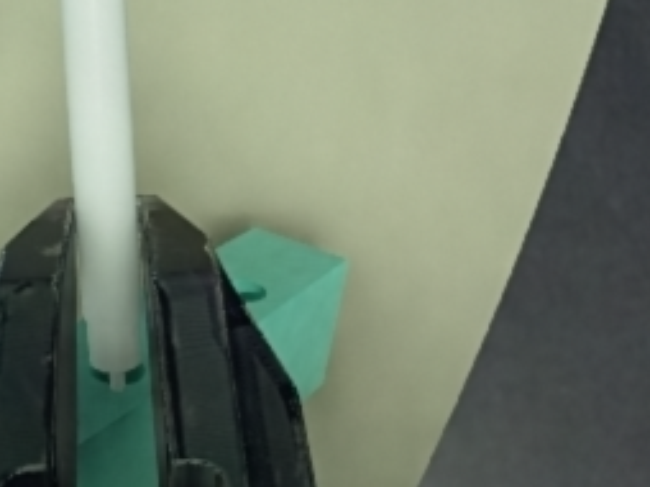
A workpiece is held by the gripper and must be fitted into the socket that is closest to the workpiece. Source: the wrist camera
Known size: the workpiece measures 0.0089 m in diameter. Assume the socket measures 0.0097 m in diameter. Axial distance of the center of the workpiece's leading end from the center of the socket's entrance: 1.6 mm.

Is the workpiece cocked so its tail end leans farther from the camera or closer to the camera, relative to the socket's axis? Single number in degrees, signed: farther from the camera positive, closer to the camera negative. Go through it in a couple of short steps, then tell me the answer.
If it were straight, the workpiece would be seen about 57° from end-on
It's seen about 58° from end-on
Its tail end leans 58 - 57 = 1° farther from the camera, so its leading end points closer to the camera
=> +1
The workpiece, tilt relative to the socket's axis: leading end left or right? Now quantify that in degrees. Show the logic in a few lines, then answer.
Leading end at [118, 390]
50 mm back along its center line: [97, 73]
If it were straight, that would be at [149, 75]
The difference has a component of 51.8 px left
At about 7.39 px/mm, that's 51.8 / 7.39 = 7.0 mm
Its tail end leans asin(7.0 / 50) = 8° that way, so its leading end points right
=> 8 degrees right
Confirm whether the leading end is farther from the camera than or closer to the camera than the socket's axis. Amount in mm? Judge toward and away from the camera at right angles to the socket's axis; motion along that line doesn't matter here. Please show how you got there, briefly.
Leading end at [118, 390], socket at [116, 368]
Gap along the axis ≈ 1.6 mm
Pushed straight in, it lands at [117, 399]
Its miss has a component of 30.3 px closer to the camera
Scale that way ≈ 3.3 px/mm
Offset = 30.3 / 3.3 = 9.2 mm
=> 9.2 mm closer
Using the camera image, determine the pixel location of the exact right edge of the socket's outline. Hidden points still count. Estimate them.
[145, 371]
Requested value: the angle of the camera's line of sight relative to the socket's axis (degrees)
59
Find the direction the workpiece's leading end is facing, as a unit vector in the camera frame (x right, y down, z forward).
[0.05, 0.93, 0.38]
